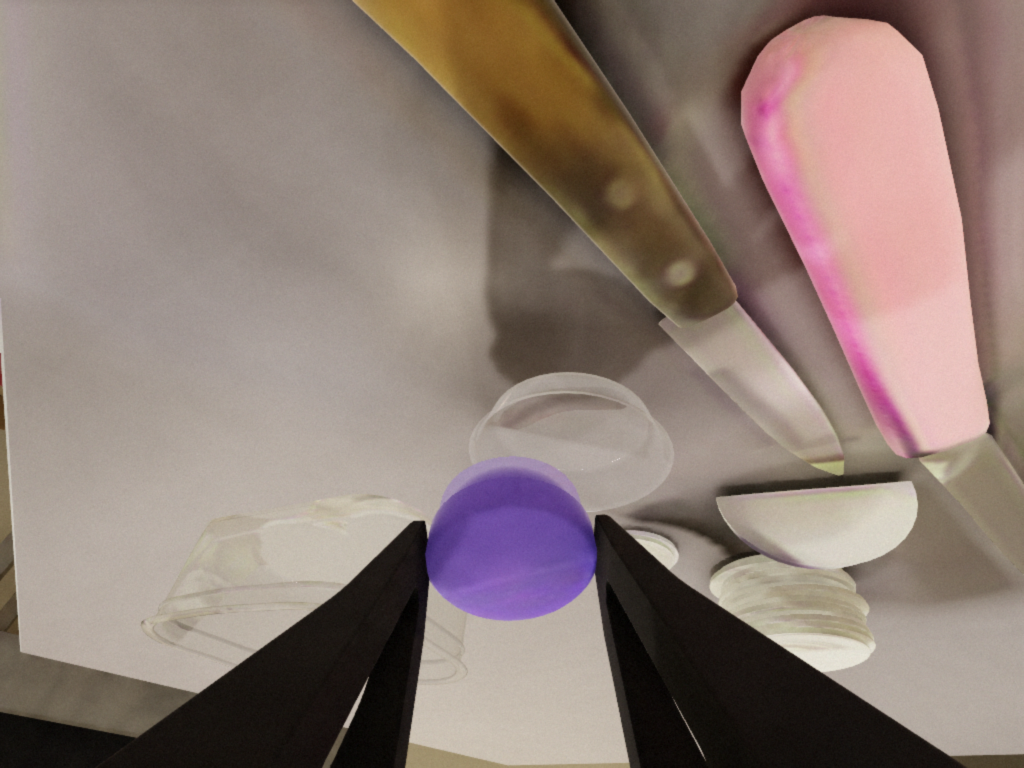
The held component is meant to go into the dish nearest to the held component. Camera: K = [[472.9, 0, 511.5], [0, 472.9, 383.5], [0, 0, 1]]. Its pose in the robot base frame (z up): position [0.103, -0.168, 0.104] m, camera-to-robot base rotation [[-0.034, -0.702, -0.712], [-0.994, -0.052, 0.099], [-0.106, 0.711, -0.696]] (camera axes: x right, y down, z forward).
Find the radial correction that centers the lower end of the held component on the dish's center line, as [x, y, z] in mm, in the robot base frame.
[-2.7, -15.1, 0.0]

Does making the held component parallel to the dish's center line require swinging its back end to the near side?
no

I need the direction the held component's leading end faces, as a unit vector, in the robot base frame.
[-0.29, 0.13, -0.95]

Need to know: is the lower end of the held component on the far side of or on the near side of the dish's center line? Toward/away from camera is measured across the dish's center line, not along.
near side

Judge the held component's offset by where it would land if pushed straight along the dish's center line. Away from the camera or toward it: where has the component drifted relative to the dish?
Toward it

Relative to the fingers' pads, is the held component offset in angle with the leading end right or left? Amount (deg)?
0 deg

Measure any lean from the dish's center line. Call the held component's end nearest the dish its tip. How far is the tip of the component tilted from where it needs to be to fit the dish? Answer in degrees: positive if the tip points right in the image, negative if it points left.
-7°

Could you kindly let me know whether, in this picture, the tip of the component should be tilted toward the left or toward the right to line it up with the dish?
The tip should be tilted toward the right.

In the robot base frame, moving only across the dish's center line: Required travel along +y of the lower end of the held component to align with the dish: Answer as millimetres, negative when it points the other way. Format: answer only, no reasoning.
-15.1
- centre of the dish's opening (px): (568, 459)
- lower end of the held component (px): (510, 512)
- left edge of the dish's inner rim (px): (474, 451)
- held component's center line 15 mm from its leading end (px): (511, 556)
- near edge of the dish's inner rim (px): (577, 394)
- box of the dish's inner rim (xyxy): [474, 395, 666, 508]
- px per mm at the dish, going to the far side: 2.0
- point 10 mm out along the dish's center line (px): (567, 488)
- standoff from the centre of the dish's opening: 20.3 mm
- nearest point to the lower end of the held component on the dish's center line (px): (566, 521)
